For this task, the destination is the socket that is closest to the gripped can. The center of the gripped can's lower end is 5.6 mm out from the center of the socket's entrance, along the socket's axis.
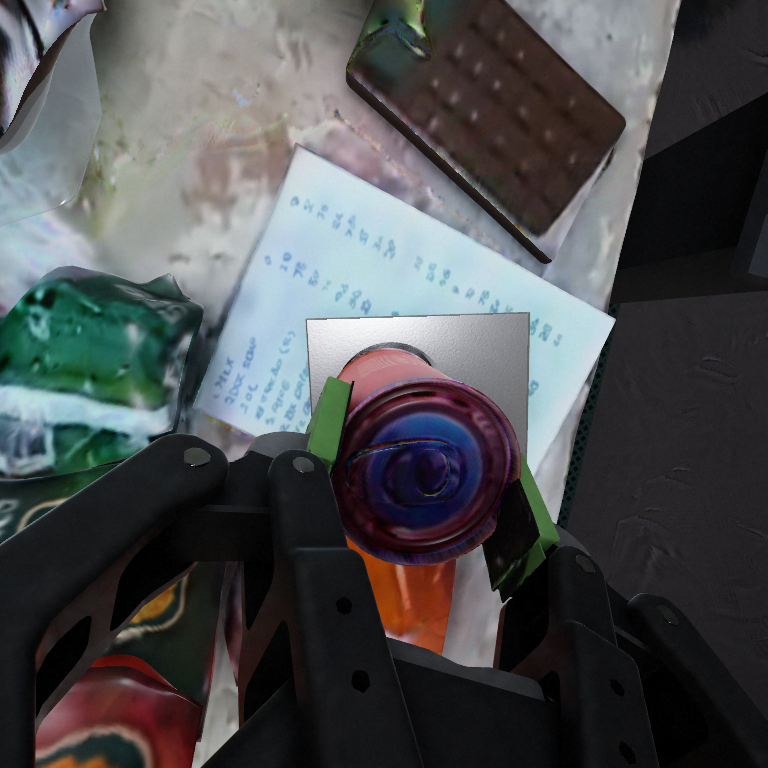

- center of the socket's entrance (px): (391, 398)
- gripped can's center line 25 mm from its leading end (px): (394, 417)
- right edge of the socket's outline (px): (446, 397)
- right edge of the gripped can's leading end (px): (442, 403)
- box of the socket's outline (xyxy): [333, 342, 446, 453]
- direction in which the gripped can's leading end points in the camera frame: [-0.12, -0.17, 0.98]
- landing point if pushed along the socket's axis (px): (385, 402)

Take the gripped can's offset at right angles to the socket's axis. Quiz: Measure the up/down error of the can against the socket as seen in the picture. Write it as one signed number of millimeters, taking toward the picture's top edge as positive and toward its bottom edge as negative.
-1.7 mm

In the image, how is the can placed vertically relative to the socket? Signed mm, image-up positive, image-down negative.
-1.7 mm

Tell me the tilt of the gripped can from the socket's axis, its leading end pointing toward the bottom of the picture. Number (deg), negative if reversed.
-1.8

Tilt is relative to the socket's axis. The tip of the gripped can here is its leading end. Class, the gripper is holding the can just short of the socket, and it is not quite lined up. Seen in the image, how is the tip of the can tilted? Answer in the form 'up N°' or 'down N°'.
up 1.8°
